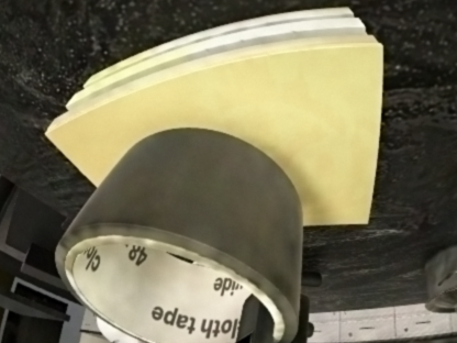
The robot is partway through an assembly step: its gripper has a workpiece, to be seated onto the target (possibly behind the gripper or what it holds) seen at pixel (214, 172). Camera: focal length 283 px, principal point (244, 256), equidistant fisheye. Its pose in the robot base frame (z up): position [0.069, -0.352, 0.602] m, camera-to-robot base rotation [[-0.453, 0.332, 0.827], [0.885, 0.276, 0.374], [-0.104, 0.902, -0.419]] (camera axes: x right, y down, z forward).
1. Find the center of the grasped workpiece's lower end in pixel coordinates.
(202, 217)
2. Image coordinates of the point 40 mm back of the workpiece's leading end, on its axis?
(175, 294)
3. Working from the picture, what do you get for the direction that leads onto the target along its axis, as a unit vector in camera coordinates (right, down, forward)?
[0.10, -0.90, 0.42]
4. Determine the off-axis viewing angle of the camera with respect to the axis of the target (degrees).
50°
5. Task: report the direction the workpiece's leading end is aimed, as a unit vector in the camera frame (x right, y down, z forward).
[0.16, -0.77, 0.62]
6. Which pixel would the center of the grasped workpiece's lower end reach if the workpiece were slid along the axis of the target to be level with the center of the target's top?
(212, 172)
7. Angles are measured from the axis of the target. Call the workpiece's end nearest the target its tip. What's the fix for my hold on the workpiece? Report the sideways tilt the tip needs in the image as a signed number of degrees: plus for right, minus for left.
-6°
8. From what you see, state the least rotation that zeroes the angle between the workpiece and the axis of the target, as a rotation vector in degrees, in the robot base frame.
[-9, 11, 0]
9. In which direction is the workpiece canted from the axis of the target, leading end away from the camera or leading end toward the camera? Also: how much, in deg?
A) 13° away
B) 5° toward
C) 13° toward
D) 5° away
A
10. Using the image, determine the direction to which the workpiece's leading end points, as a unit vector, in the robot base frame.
[0.18, 0.16, -0.97]
